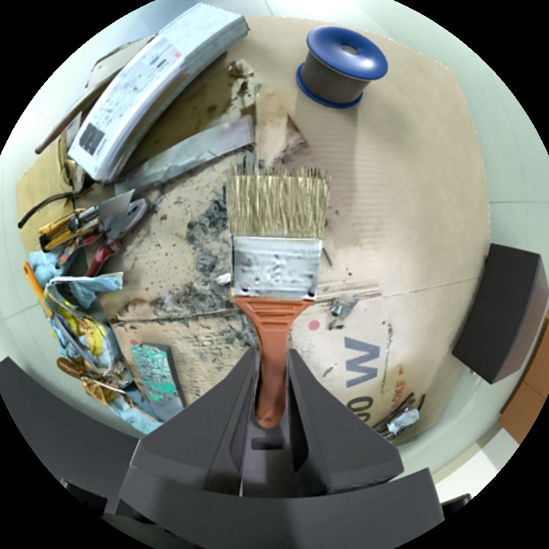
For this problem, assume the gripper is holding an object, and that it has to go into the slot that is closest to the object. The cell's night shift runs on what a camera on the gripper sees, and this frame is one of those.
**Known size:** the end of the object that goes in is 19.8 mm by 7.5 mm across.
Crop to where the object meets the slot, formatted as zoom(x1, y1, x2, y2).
zoom(210, 320, 360, 470)
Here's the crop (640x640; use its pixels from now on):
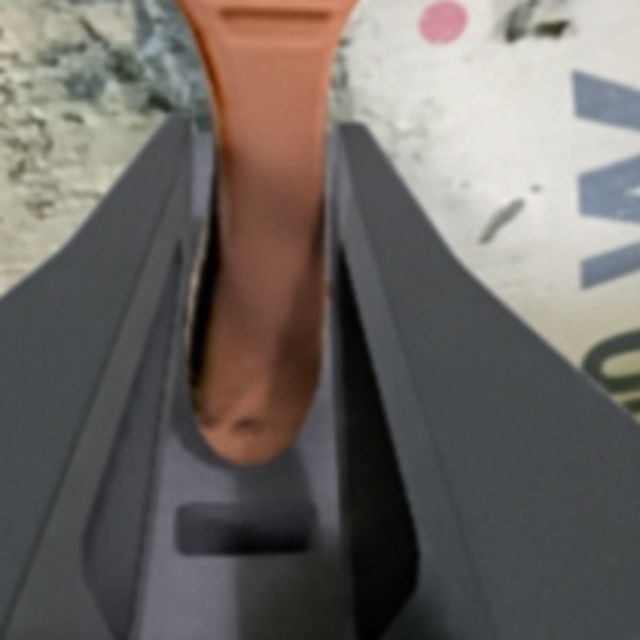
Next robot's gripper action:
Shift the object 12.5 mm toward the camera. Then push it straight in.
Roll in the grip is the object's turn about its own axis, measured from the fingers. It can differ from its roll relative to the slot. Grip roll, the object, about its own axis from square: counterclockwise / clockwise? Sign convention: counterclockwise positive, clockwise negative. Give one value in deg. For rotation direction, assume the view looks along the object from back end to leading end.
+7
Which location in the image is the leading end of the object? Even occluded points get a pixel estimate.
x=249, y=451
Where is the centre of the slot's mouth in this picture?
x=247, y=528
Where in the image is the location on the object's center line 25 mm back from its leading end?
x=253, y=359
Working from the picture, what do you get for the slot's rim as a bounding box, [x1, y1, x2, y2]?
[173, 499, 322, 556]
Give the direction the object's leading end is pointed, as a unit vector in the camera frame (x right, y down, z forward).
[-0.04, 0.97, 0.24]
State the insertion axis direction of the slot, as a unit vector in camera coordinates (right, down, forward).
[-0.04, 0.97, 0.25]
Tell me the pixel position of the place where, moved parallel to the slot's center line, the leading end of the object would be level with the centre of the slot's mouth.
x=248, y=468
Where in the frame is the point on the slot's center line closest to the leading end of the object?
x=248, y=512
